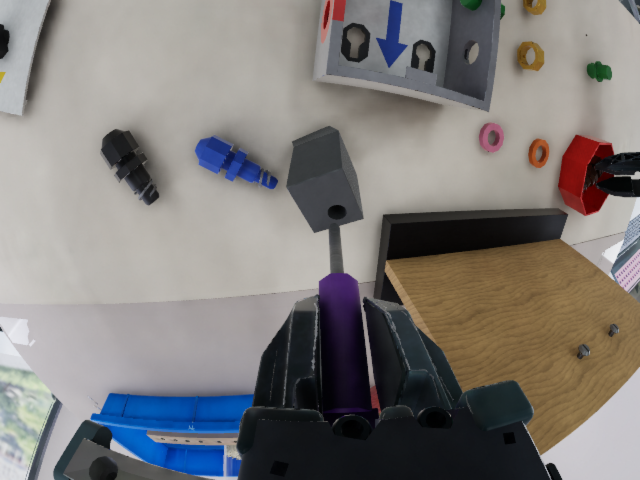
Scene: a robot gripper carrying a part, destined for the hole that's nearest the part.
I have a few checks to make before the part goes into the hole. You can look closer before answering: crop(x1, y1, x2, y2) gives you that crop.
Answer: crop(260, 180, 360, 280)
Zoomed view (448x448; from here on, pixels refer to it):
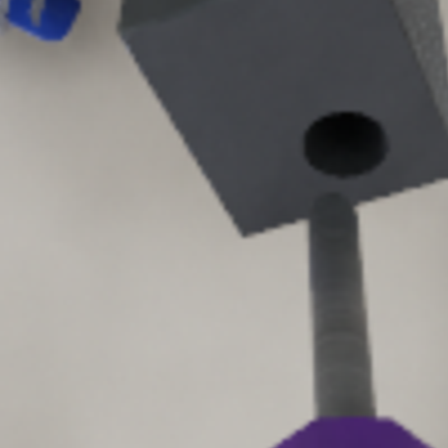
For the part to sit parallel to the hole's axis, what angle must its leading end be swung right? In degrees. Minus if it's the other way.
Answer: 1
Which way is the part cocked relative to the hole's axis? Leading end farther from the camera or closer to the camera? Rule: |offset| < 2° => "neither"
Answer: Farther
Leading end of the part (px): (331, 203)
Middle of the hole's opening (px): (345, 145)
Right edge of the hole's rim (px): (388, 143)
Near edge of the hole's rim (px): (344, 111)
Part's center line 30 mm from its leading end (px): (343, 383)
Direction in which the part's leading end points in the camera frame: [0.00, -0.64, 0.77]
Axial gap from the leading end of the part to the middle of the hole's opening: 10.2 mm
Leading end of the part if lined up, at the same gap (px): (348, 202)
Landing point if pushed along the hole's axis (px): (329, 146)
